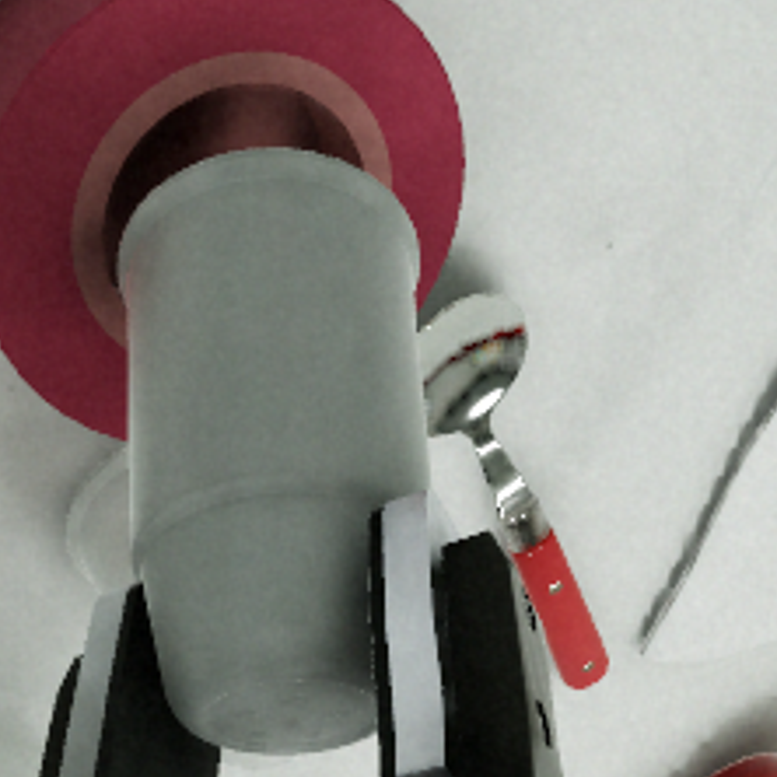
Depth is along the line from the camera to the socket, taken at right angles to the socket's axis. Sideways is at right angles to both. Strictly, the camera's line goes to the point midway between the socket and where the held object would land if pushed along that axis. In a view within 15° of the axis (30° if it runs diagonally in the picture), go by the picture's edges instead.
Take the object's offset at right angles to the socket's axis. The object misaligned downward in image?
Yes
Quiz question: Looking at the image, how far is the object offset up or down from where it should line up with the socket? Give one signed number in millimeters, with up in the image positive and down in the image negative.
-2 mm
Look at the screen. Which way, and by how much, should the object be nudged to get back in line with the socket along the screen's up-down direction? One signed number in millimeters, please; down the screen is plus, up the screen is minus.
-2 mm
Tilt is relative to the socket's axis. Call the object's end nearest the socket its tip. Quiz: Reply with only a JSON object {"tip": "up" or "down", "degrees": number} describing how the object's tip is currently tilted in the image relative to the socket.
{"tip": "up", "degrees": 28}
